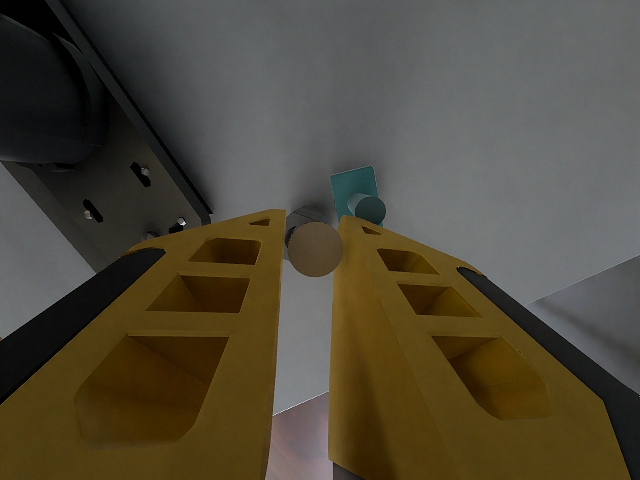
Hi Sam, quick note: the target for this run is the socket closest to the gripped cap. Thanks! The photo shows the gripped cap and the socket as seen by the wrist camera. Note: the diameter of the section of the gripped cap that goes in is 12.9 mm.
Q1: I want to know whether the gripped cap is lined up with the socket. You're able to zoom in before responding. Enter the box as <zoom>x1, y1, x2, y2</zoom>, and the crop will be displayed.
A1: <zoom>240, 200, 340, 300</zoom>
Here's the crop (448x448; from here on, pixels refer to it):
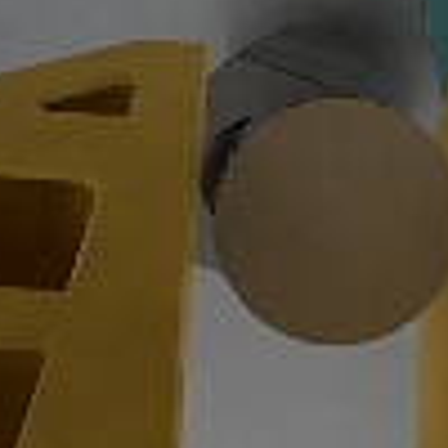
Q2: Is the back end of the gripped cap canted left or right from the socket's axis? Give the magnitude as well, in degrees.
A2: right, 11 degrees
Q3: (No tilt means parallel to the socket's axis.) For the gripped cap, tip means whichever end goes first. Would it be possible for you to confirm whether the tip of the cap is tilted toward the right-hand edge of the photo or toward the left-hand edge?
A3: It is tilted toward the left-hand edge.
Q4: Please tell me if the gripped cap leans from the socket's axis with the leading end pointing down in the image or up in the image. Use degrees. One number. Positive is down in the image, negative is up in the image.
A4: 8
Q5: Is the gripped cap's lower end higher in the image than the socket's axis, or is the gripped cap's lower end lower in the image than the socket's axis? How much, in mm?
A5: higher, 2.0 mm
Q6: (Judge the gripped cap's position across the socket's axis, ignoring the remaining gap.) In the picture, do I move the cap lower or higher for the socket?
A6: Move it lower in the picture.
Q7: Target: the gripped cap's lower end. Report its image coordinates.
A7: [289, 165]
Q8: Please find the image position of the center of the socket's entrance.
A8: [262, 179]
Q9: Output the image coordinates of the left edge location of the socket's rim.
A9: [198, 179]
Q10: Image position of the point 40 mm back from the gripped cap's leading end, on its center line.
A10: [331, 213]
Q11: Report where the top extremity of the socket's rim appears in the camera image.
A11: [261, 115]
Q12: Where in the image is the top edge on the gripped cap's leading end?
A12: [287, 105]
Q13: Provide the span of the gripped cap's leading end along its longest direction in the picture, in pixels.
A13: 121 px
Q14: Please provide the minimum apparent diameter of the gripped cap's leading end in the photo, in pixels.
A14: 119 px
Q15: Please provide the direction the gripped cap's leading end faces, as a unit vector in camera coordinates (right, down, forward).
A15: [-0.14, -0.09, 0.99]
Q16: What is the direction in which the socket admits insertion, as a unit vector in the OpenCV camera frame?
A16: [0.06, -0.23, 0.97]
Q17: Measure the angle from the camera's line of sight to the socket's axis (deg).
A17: 16 degrees
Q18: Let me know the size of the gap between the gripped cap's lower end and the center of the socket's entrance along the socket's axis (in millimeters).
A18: 2.0 mm
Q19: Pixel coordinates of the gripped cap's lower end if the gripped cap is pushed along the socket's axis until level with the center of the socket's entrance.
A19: [291, 161]
